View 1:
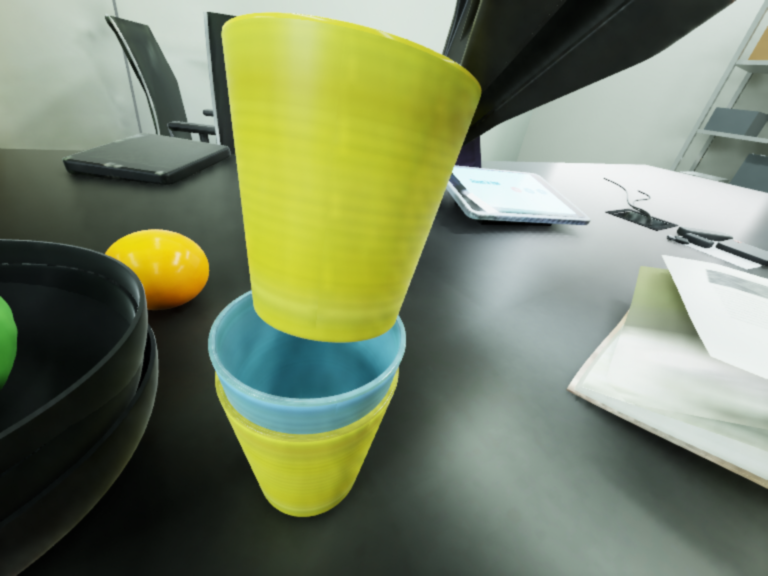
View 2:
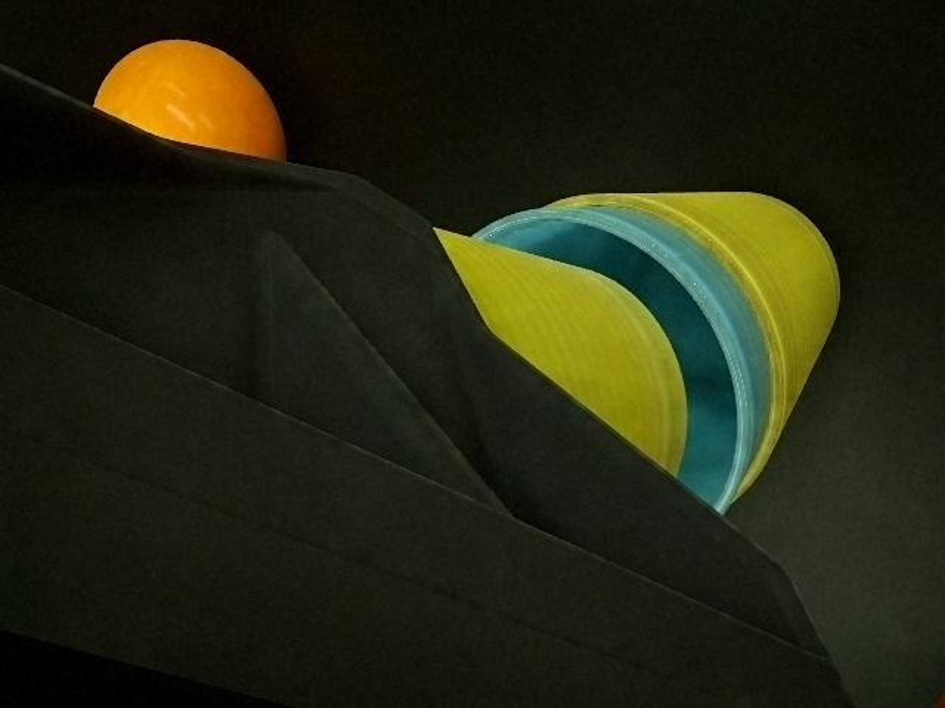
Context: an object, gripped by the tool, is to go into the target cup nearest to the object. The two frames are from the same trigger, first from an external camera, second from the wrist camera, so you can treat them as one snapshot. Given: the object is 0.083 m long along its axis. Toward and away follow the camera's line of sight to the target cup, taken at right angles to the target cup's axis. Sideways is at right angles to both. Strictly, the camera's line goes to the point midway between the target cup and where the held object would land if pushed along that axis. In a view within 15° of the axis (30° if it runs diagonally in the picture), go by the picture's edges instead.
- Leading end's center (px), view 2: (562, 406)
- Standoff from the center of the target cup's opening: 9.6 mm
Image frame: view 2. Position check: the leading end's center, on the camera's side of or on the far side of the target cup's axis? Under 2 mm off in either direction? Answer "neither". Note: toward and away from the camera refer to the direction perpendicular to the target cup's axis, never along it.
Camera's side
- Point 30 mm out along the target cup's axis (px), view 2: (481, 448)
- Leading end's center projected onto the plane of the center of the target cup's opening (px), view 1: (326, 328)
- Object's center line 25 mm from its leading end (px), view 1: (335, 249)
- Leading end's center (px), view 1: (327, 310)
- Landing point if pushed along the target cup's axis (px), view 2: (586, 390)
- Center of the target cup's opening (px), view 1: (313, 326)
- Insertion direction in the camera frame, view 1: [-0.13, 0.84, 0.52]
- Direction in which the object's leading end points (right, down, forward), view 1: [-0.18, 0.93, 0.32]
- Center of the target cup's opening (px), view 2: (565, 396)
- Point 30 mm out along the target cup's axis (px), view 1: (315, 262)
